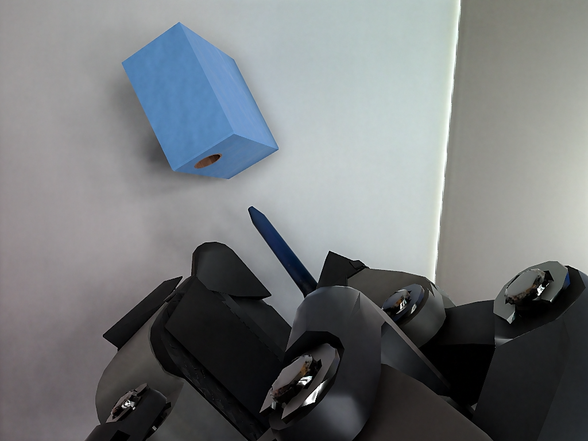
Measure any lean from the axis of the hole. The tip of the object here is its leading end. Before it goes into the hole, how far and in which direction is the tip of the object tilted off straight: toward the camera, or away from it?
10° away from the camera

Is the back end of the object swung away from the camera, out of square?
No

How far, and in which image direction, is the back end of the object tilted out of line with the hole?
10° to the right

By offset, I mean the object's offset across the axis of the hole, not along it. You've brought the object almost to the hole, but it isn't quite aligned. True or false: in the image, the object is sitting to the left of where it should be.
False

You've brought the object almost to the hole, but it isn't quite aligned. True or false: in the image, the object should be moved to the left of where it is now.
True

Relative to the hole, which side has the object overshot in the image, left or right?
Right
